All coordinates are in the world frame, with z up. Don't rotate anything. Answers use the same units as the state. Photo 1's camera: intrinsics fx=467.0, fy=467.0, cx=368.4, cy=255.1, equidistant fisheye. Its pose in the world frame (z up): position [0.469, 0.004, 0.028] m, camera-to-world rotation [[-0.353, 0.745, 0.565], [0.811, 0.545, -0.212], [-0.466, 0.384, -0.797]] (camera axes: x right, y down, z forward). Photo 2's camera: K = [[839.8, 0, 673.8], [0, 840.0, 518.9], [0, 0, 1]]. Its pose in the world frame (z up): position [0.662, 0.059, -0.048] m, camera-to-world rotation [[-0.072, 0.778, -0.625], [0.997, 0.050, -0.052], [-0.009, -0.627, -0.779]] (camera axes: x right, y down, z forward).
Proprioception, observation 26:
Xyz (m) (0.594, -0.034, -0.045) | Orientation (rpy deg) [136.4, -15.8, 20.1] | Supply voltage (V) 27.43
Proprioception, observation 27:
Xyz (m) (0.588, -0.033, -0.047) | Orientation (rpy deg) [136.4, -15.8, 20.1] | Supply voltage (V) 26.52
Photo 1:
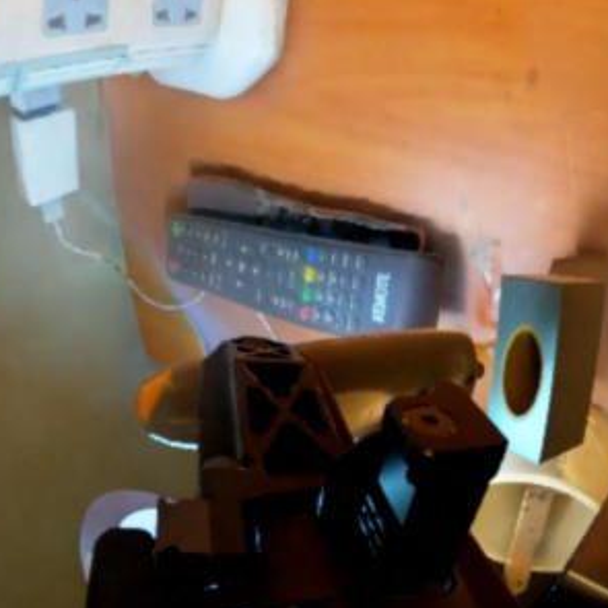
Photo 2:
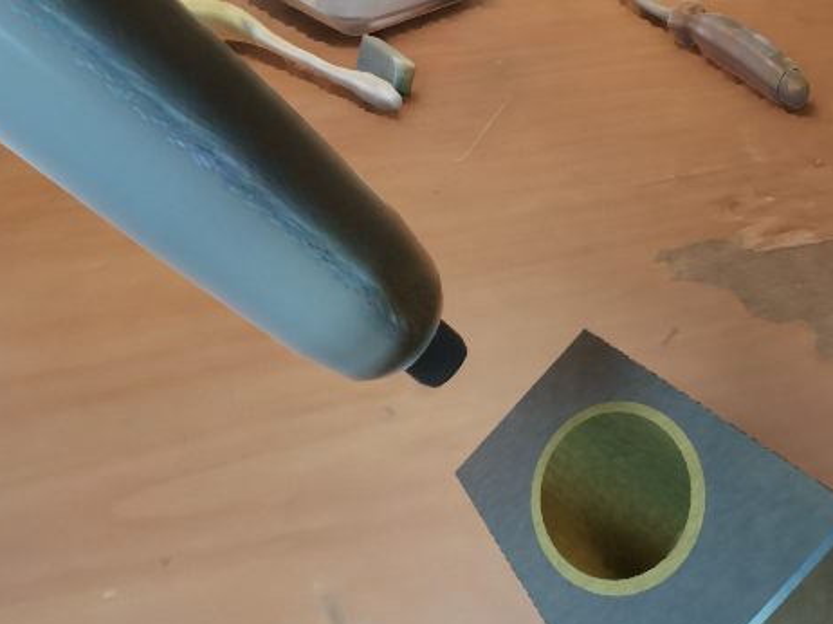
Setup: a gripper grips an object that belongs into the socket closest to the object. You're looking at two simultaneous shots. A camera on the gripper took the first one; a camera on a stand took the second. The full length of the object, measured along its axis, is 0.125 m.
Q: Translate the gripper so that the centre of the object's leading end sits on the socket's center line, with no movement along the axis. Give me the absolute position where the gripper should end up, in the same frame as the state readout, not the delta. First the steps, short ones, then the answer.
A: Now at (0.588, -0.033, -0.047)
Move by (0.003, 0.004, 0.003)
x: 0.588 + 0.003 = 0.591
y: -0.033 + 0.004 = -0.029
z: -0.047 + 0.003 = -0.044
=> (0.591, -0.029, -0.044)
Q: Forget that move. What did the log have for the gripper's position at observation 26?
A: (0.594, -0.034, -0.045)
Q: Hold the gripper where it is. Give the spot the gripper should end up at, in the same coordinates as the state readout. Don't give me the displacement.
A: (0.588, -0.033, -0.047)
